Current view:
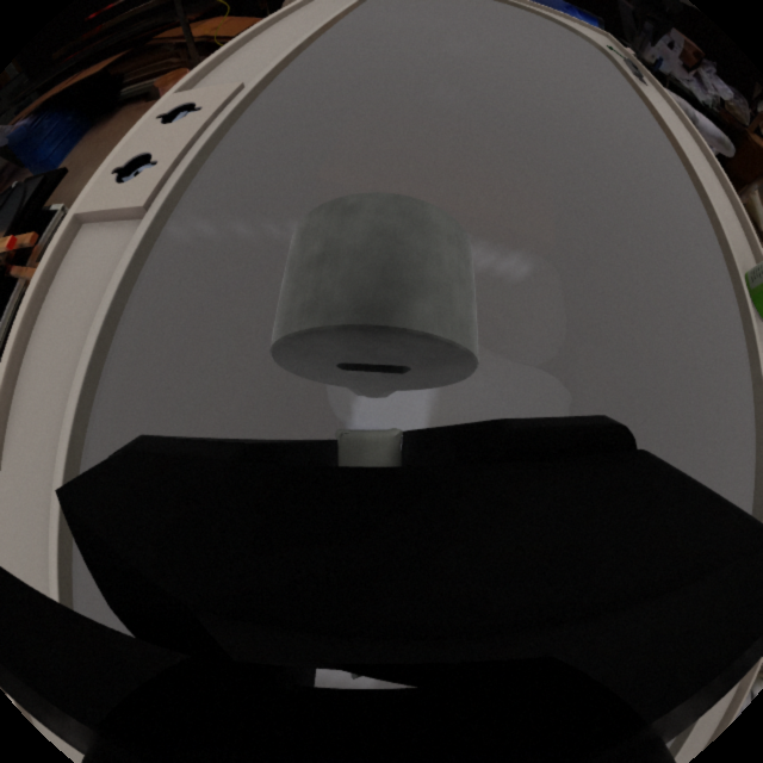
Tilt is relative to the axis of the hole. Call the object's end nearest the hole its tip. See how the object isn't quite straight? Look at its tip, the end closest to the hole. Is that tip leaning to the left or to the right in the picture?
Left
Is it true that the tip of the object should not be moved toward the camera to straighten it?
Yes
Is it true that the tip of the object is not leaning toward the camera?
No
